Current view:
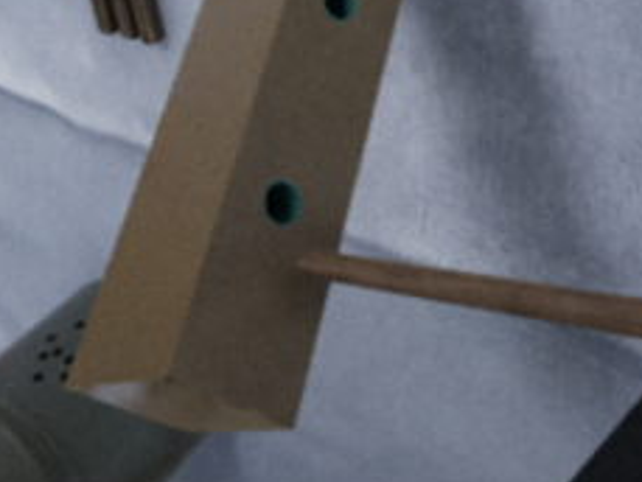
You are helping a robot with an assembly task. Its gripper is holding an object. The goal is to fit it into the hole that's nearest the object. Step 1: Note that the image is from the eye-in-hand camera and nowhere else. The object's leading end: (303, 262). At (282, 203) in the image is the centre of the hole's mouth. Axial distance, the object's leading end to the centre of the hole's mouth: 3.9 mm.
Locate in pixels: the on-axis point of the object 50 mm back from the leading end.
(542, 301)

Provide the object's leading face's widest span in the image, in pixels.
29 px

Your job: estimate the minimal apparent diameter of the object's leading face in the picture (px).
19 px

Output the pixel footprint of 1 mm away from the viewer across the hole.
4.7

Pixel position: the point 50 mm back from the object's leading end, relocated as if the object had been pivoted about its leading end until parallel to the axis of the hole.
(512, 226)

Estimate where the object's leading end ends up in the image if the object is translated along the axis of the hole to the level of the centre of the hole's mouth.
(289, 264)

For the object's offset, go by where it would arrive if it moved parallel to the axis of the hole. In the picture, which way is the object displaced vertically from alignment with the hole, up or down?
Down

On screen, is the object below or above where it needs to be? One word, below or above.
below

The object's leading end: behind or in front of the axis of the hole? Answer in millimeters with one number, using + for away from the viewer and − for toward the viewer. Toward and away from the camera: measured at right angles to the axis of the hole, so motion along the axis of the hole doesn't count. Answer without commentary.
0

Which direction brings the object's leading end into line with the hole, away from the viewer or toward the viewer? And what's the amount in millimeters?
0 mm

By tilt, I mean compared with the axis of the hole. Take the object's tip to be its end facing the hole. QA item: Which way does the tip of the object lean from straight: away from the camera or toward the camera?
The tip leans 5° toward the camera.

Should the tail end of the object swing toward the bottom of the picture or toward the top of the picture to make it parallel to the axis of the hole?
up

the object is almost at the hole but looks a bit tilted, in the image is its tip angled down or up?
its tip is angled up.
